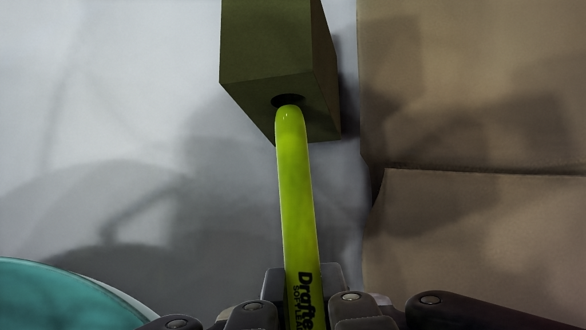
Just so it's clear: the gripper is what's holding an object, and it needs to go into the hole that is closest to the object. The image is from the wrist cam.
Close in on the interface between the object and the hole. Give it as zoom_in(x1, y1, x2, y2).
zoom_in(230, 40, 370, 180)
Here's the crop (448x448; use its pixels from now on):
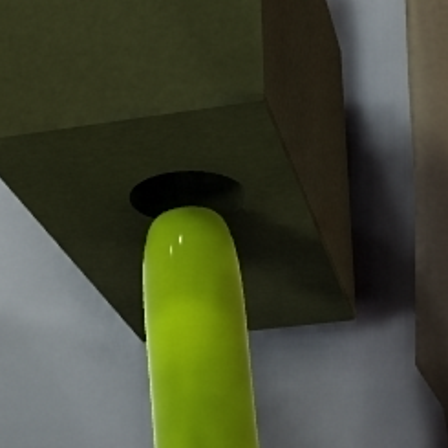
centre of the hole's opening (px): [188, 197]
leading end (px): [186, 218]
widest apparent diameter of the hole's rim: 118 px
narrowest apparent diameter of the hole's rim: 52 px
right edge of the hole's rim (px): [247, 196]
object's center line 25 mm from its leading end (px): [205, 418]
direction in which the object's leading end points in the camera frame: [-0.09, -0.95, 0.31]
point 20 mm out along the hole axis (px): [191, 359]

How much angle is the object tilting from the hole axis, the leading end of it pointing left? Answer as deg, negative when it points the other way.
4

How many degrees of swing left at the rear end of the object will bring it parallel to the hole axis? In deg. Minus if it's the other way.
4

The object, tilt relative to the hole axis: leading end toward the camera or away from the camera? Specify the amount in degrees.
away, 1°

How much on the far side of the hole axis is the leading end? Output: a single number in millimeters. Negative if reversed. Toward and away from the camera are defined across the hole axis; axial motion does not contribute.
2.9

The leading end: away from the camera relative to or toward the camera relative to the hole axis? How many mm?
away, 2.9 mm
